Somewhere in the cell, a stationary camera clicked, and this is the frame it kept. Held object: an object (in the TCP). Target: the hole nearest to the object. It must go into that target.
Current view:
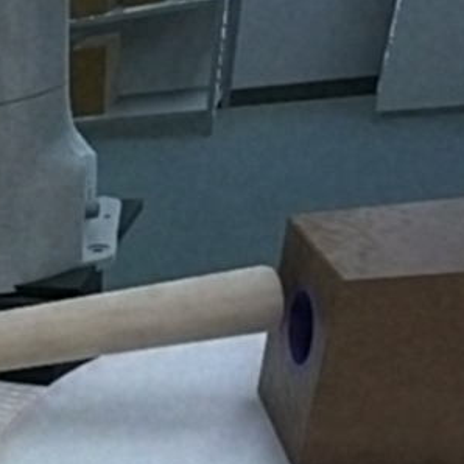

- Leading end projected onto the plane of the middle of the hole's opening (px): [291, 296]
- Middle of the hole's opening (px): [300, 328]
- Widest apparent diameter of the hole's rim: 76 px
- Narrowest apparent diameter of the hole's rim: 25 px
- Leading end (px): [275, 297]

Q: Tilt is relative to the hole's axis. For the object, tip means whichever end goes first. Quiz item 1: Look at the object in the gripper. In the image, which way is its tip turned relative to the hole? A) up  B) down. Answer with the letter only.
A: A

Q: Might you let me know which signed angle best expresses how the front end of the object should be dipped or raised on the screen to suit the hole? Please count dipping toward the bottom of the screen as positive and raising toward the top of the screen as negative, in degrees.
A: +6°
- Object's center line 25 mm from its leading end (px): [156, 316]
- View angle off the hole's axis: 74 degrees
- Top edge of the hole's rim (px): [301, 289]
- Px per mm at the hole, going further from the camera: 1.5

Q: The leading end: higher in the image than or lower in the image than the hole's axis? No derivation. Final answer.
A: Higher

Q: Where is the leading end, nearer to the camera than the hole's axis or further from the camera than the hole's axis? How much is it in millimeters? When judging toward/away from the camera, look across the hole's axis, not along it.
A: 7.2 mm further

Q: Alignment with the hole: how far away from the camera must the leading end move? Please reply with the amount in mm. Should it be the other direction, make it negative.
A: -7.2
